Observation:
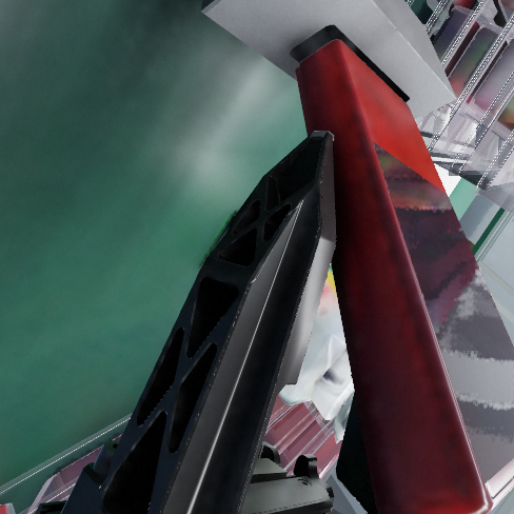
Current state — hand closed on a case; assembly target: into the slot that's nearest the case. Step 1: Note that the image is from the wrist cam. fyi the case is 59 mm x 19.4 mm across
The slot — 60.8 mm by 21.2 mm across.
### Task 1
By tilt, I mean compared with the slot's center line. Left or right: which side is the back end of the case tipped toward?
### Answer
Right

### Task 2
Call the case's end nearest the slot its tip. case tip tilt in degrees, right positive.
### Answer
-4

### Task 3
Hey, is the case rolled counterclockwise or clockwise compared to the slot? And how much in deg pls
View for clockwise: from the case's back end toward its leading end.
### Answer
clockwise, 1 degree

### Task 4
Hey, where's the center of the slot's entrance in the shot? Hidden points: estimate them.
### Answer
(355, 78)

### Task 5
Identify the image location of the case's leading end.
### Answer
(357, 85)

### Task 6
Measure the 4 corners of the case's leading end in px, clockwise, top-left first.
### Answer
(294, 62), (336, 33), (407, 103), (372, 123)

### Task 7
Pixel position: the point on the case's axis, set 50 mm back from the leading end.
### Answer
(394, 198)

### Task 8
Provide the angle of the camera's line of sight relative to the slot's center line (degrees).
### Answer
49 degrees

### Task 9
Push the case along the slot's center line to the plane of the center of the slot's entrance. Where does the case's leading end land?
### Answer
(355, 79)
